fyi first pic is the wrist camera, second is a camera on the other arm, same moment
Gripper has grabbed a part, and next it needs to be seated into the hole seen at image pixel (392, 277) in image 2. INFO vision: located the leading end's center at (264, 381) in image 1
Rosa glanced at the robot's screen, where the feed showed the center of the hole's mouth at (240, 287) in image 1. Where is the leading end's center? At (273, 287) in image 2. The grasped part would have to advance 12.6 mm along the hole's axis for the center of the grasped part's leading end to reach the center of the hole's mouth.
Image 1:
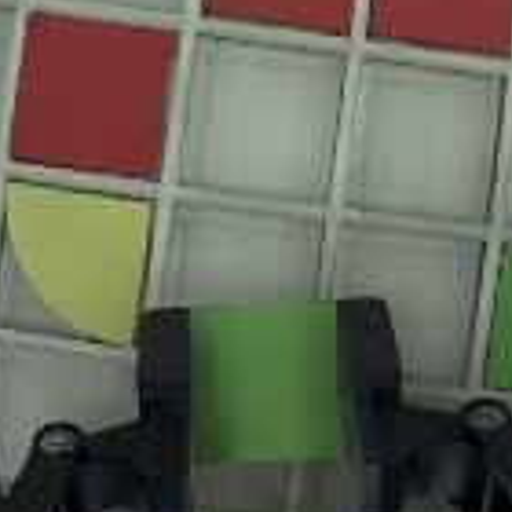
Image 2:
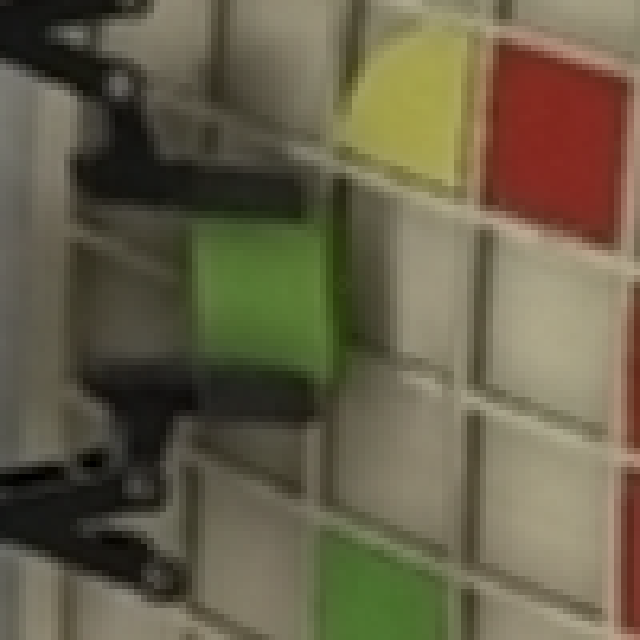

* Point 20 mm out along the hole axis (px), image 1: (246, 304)
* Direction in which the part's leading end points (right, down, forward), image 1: [0.01, 0.20, 0.98]
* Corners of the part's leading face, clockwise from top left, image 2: (204, 194), (335, 213), (346, 381), (214, 359)
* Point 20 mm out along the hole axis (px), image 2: (307, 282)
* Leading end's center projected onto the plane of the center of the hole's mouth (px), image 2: (326, 284)
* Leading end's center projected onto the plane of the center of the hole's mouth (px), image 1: (260, 365)

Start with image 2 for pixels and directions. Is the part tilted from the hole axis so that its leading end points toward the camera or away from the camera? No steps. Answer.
Away

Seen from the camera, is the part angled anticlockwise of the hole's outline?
Yes

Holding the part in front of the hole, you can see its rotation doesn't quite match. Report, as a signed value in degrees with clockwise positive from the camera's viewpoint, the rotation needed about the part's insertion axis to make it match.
+11 degrees

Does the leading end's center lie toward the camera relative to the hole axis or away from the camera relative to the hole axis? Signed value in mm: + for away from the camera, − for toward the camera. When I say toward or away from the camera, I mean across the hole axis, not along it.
14.3

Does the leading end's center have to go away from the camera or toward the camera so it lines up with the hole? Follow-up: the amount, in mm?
Toward, 14.3 mm

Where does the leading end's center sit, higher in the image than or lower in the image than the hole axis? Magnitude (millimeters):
Lower, 0.4 mm
